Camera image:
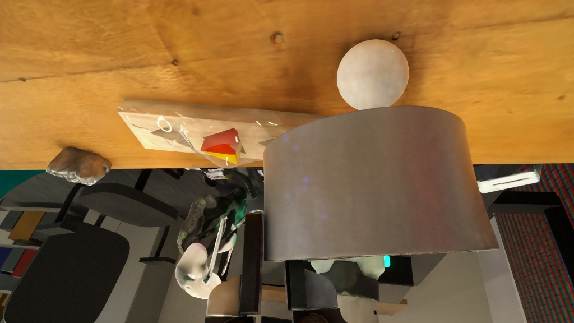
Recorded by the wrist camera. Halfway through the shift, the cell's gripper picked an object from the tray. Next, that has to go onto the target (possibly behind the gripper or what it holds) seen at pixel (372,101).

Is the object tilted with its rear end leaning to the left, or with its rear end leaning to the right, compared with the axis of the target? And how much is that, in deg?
right, 6°

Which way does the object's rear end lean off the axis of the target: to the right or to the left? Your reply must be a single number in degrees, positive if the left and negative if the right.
-6

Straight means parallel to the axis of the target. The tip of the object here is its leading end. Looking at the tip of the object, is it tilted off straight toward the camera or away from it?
Toward

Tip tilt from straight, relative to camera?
15° toward the camera.

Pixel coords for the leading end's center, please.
(357, 153)

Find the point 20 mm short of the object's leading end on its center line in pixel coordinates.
(362, 193)

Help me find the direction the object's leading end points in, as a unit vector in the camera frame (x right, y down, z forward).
[-0.06, -0.94, 0.33]

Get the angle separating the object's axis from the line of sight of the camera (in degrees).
70°

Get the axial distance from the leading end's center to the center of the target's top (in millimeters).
33.7 mm

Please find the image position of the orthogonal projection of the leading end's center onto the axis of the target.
(375, 152)

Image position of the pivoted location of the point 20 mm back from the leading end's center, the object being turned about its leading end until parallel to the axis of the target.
(357, 189)

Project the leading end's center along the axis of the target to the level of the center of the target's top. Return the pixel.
(356, 102)
